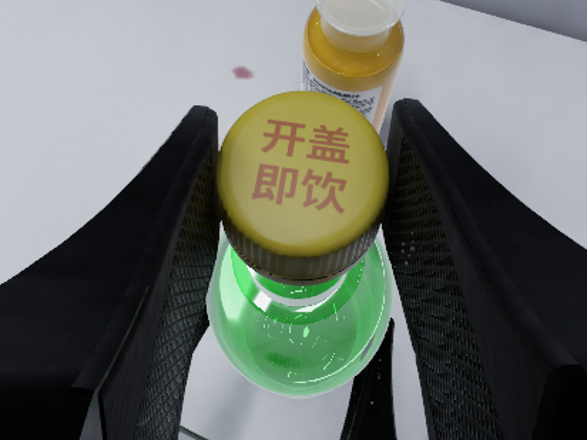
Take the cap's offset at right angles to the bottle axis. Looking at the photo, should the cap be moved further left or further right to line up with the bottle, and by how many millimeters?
Further left, 1 mm
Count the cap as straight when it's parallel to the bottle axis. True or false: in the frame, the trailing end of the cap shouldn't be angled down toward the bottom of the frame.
False
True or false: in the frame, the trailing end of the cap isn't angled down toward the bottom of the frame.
True
